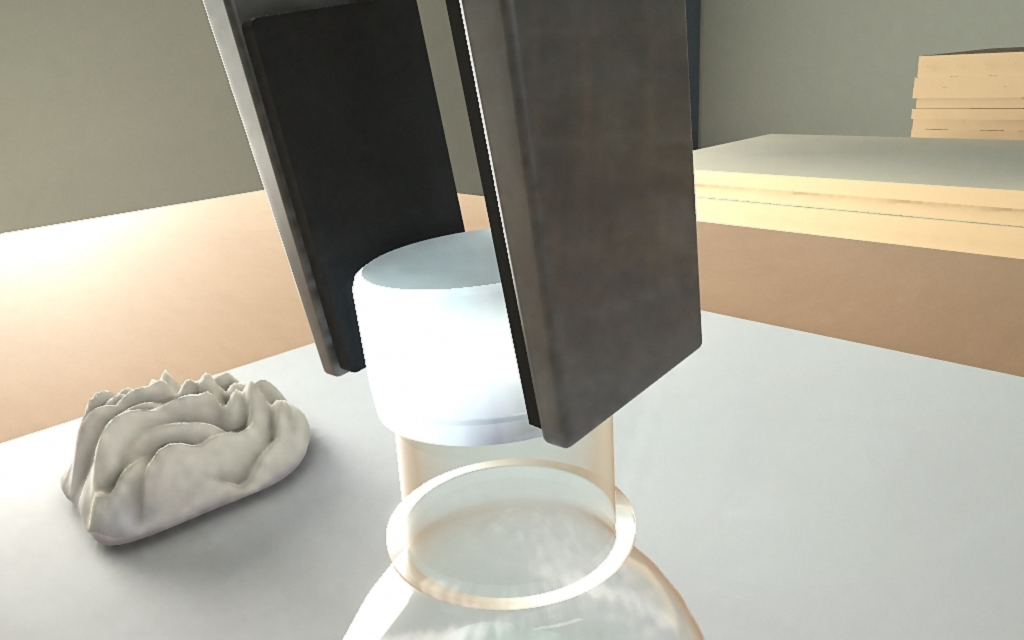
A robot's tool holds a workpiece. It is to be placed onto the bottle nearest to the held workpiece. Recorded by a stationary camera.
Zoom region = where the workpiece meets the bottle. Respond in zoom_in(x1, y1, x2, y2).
zoom_in(330, 120, 720, 510)
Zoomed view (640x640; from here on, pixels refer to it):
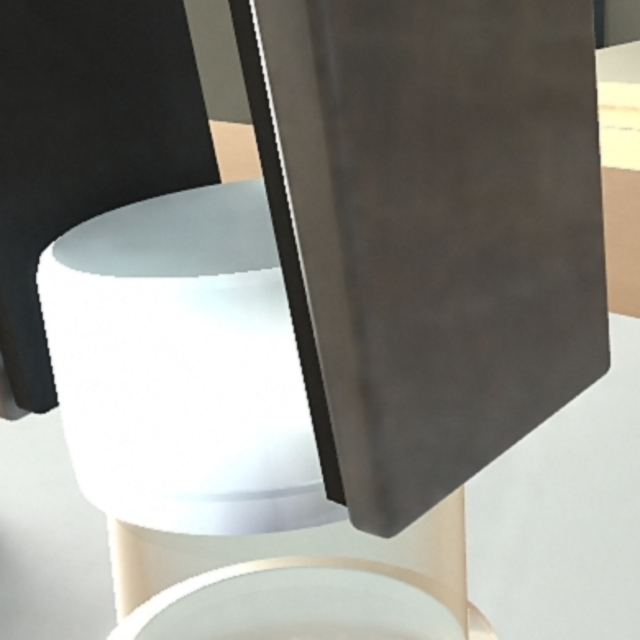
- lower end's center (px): (281, 436)
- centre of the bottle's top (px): (283, 472)
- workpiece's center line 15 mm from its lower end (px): (258, 279)
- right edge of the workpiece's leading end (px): (484, 410)
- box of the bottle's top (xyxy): [104, 405, 461, 559]
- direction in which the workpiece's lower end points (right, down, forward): [0.12, 0.94, 0.31]
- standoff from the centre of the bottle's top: 0.0035 m
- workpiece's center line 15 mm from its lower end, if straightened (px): (270, 278)
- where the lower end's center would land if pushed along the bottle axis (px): (283, 471)

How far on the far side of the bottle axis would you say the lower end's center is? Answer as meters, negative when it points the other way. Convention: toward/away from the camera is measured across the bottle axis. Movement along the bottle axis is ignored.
0.0002

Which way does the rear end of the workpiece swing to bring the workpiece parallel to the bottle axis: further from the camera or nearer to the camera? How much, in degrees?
0 degrees

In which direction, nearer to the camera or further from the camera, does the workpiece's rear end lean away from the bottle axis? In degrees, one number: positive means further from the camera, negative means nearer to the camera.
0

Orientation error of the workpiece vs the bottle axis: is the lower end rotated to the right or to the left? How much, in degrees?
4 degrees right

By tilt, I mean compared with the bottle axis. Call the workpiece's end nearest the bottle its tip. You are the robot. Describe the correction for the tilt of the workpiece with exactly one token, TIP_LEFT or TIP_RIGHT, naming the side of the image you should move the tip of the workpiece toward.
TIP_LEFT
